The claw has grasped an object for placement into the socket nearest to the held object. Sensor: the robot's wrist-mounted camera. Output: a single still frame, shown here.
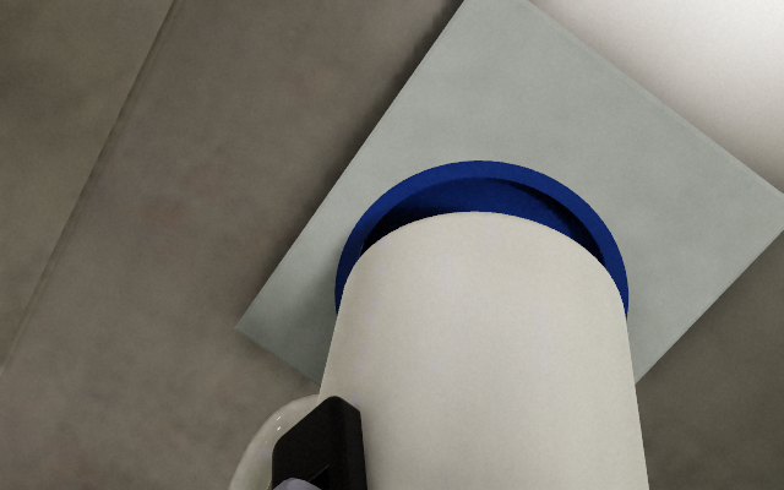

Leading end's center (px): (480, 312)
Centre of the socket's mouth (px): (478, 303)
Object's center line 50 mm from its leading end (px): (468, 451)
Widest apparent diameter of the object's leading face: 267 px
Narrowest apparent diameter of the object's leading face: 186 px
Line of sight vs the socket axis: 23 degrees
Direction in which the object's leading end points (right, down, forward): [0.15, -0.65, 0.75]
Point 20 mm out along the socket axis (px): (477, 328)
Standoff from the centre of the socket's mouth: 17.8 mm
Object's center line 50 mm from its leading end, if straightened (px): (478, 393)
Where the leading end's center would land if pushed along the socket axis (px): (480, 290)
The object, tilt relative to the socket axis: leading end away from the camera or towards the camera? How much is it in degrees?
Towards, 22 degrees
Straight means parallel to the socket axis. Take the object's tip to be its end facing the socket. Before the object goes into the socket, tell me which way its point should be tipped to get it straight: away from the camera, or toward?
Away
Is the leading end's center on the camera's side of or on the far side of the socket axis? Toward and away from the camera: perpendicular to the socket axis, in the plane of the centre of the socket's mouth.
Camera's side
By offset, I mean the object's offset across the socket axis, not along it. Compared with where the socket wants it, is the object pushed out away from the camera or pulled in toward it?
Pulled in
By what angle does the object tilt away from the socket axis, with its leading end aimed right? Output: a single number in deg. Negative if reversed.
3
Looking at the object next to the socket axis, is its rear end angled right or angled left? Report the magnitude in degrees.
Left, 3 degrees
